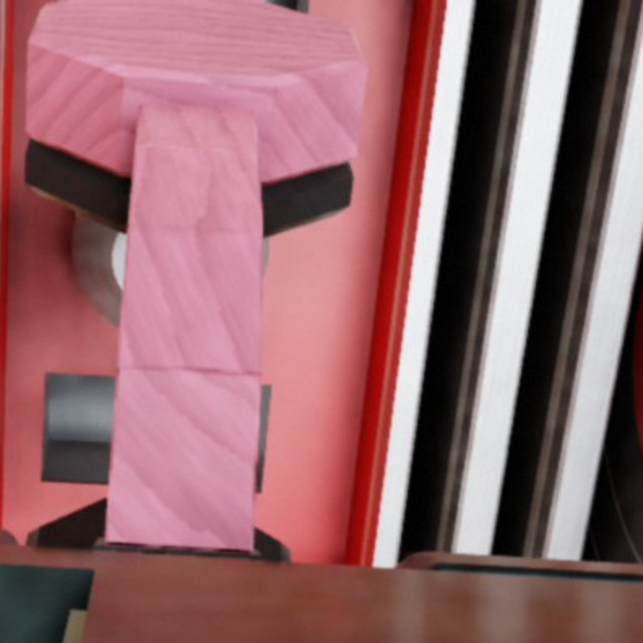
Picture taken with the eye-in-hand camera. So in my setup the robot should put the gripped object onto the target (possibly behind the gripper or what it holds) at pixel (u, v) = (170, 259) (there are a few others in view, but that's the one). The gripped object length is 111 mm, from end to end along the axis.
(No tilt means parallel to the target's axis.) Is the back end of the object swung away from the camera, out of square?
Yes
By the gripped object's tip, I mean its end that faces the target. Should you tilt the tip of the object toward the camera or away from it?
away
